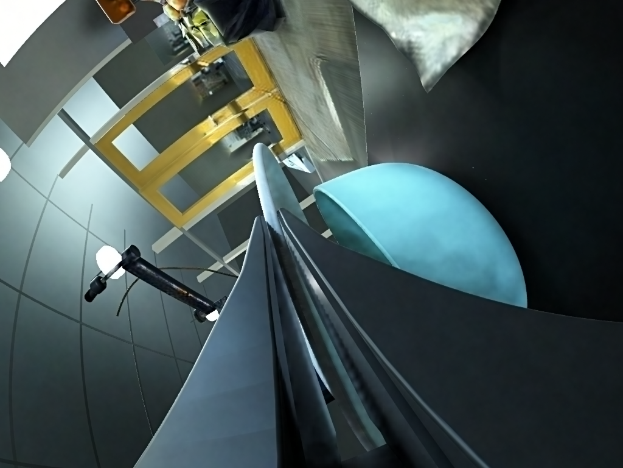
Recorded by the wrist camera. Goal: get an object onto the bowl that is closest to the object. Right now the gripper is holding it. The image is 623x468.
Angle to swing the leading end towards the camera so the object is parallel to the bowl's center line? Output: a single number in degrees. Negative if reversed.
-0.6
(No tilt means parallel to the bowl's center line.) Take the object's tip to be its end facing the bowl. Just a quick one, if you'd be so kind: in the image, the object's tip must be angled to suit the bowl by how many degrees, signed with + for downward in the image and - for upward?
-13.1°
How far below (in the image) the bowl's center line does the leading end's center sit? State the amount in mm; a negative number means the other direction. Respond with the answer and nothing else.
-23
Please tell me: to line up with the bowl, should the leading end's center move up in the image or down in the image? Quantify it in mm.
down, 23 mm
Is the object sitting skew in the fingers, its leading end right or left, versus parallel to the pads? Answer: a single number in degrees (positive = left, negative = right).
-80.6
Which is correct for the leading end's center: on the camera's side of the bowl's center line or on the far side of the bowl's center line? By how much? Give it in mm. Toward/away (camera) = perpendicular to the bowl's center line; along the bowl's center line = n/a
Hard to tell from this view: probably between 24 mm to the camera's side and 1 mm to the camera's side. I'd look again from closer, or from another side.
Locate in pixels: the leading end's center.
[331, 297]
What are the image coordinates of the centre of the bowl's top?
[388, 302]
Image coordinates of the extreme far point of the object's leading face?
[340, 299]
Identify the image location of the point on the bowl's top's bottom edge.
[457, 401]
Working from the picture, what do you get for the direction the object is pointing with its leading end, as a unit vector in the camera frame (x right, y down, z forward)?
[0.92, -0.38, -0.05]
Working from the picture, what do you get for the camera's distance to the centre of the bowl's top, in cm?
18.8 cm
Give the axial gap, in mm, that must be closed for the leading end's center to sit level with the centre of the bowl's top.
28 mm
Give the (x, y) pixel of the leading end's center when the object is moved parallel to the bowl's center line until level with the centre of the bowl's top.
[369, 270]
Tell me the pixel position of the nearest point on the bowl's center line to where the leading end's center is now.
[354, 327]
